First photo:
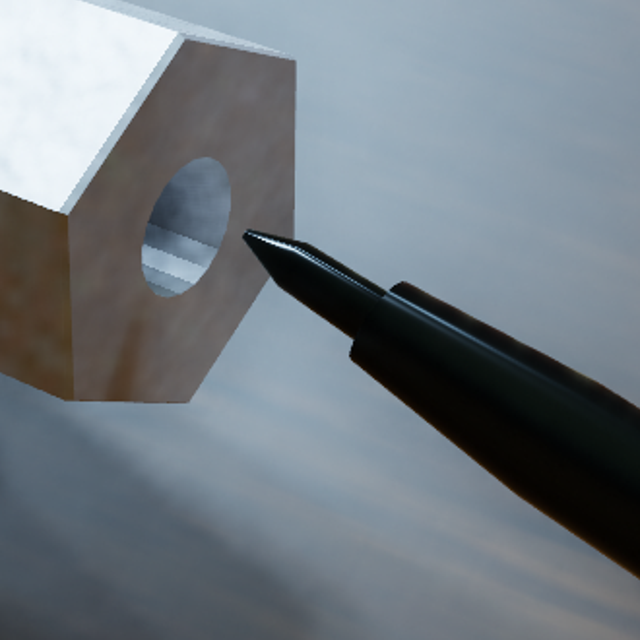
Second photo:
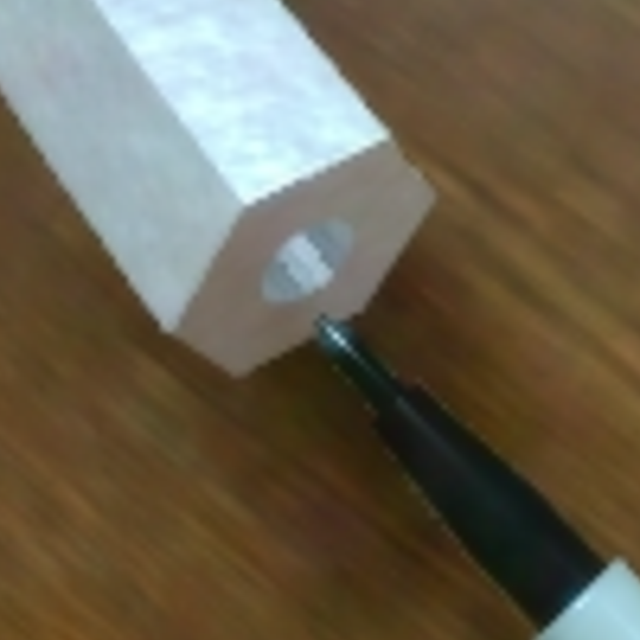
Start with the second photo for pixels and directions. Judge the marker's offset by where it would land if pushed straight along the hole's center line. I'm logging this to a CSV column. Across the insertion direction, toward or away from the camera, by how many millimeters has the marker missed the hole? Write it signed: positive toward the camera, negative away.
2.7
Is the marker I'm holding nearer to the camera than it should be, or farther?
It's nearer than it should be.
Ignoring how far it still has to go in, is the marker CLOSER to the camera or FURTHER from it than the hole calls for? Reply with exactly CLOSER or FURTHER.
CLOSER
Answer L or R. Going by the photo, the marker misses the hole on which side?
L
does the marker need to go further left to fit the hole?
no
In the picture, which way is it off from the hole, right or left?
left
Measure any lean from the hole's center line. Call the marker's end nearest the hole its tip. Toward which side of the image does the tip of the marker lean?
Left
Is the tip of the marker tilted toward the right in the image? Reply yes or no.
no
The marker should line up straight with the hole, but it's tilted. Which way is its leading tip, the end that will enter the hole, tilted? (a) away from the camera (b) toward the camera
b
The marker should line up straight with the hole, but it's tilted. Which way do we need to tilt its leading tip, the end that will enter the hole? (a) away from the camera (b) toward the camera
a
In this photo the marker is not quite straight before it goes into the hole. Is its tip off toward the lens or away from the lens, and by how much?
Toward the lens, 17°
